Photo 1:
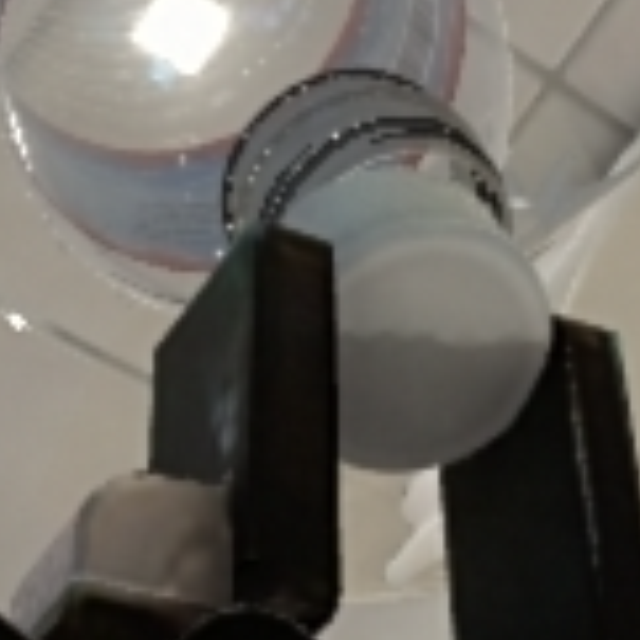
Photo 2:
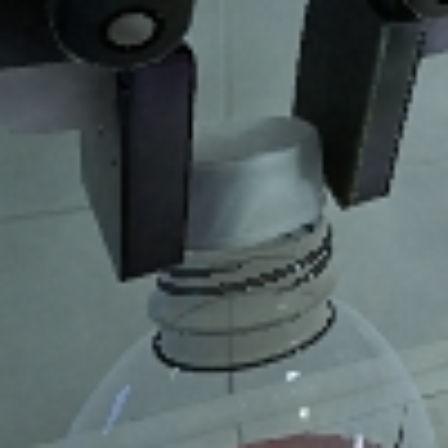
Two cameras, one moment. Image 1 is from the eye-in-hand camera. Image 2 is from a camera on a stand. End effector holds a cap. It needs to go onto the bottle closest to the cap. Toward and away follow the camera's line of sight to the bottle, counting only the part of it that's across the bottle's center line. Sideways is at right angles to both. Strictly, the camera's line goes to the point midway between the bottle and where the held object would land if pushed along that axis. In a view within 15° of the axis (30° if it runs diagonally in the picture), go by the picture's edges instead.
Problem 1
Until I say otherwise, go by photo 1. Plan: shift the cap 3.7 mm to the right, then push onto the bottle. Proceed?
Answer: No. Swing the cap's rear end 3.9° away from the viewer, pivoting on its leading end. Then make that move, and guide it straight on.
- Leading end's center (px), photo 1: (379, 293)
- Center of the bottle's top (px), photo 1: (401, 259)
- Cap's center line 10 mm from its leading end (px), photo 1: (411, 342)
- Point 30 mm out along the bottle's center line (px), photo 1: (533, 420)
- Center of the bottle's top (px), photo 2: (247, 225)
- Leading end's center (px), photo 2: (237, 216)
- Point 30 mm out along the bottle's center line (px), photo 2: (245, 42)
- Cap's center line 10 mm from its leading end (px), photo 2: (232, 155)
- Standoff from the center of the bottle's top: 3.0 mm
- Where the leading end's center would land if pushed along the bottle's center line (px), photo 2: (238, 235)
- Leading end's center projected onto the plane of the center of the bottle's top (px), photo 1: (368, 279)

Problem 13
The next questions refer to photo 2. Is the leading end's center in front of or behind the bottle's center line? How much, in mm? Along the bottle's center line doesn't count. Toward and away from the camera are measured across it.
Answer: 3.5 mm in front

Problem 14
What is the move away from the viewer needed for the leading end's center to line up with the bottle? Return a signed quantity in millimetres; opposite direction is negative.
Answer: 3.5
